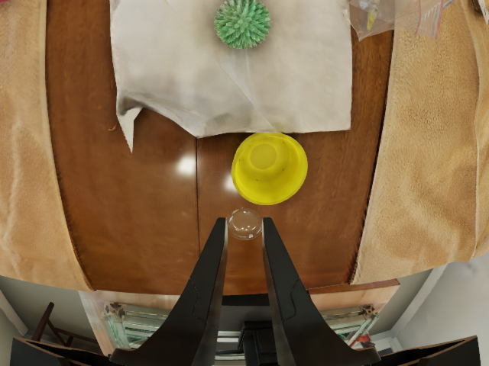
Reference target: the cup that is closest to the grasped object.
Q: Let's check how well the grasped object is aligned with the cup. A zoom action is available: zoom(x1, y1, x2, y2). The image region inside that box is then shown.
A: zoom(80, 60, 320, 300)
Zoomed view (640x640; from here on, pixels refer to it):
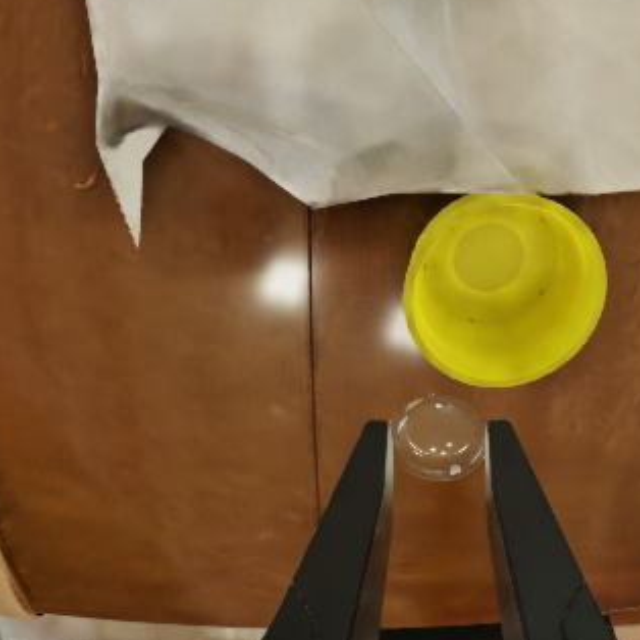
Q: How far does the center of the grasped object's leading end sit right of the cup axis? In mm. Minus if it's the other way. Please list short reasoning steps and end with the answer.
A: Leading end at x=438, y=430, cup at x=508, y=297
Gap along the axis ≈ 66.4 mm
Pushed straight in, it lands at x=412, y=295
Its miss has a component of 90.2 px left
Scale that way ≈ 3.58 px/mm
Offset = 90.2 / 3.58 = 25.2 mm
Final answer: -25.2
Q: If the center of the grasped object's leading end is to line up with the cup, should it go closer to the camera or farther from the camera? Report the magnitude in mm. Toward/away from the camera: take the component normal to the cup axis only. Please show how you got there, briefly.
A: Leading end at x=438, y=430, cup at x=508, y=297
Gap along the axis ≈ 66.4 mm
Pushed straight in, it lands at x=412, y=295
Its miss has a component of 34.8 px closer to the camera
Scale that way ≈ 3.26 px/mm
Offset = 34.8 / 3.26 = 10.7 mm
Final answer: Farther, 10.7 mm
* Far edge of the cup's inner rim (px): x=533, y=375
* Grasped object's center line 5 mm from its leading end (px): x=439, y=445
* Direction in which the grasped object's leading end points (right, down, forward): [-0.05, -0.43, 0.90]
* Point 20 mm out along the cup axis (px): x=524, y=327
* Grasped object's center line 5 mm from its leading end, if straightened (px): x=441, y=445
